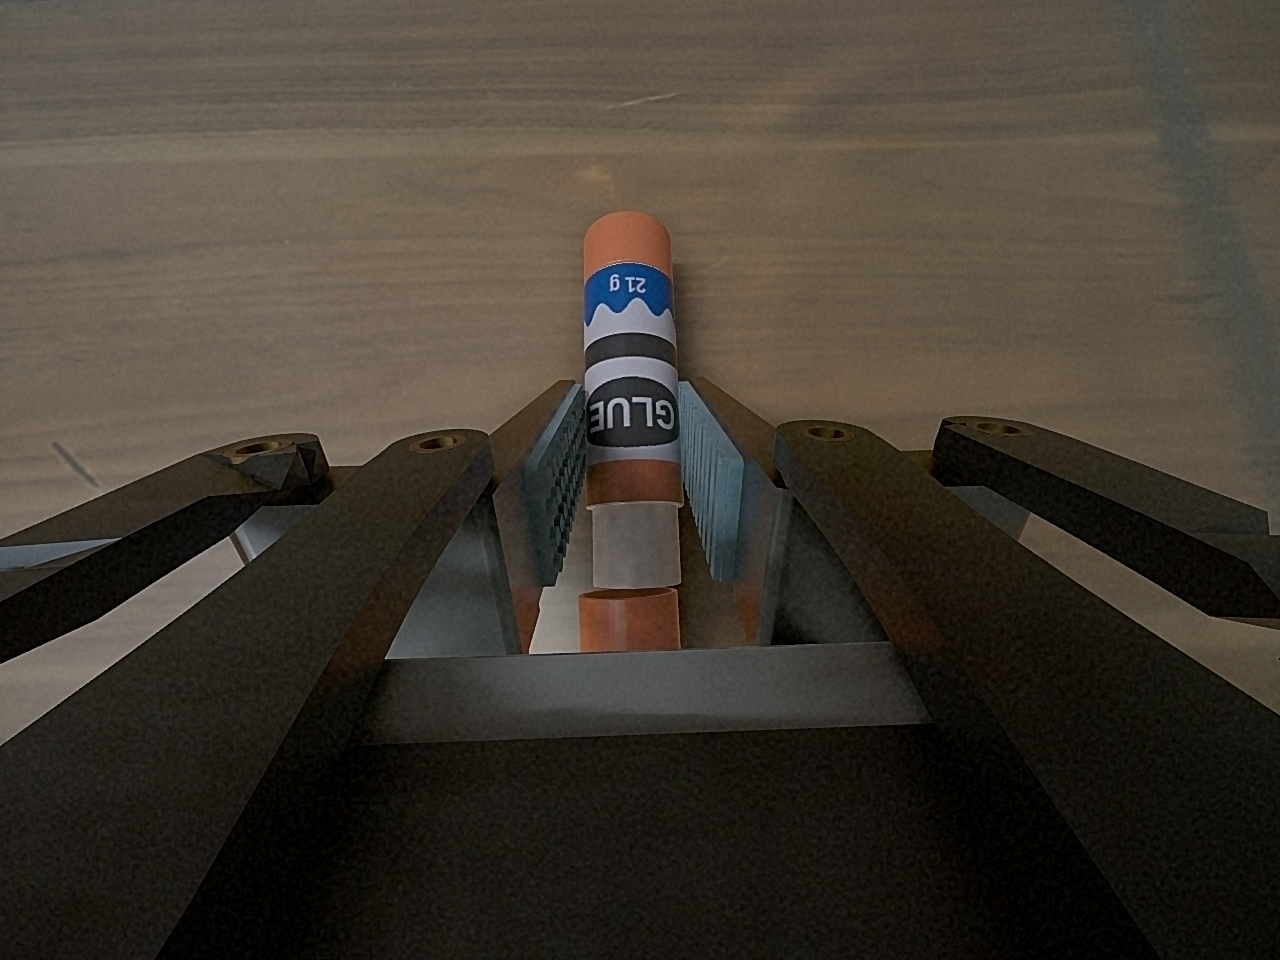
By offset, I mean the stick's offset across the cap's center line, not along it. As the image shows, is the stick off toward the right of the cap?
Yes
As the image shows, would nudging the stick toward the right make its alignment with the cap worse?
Yes
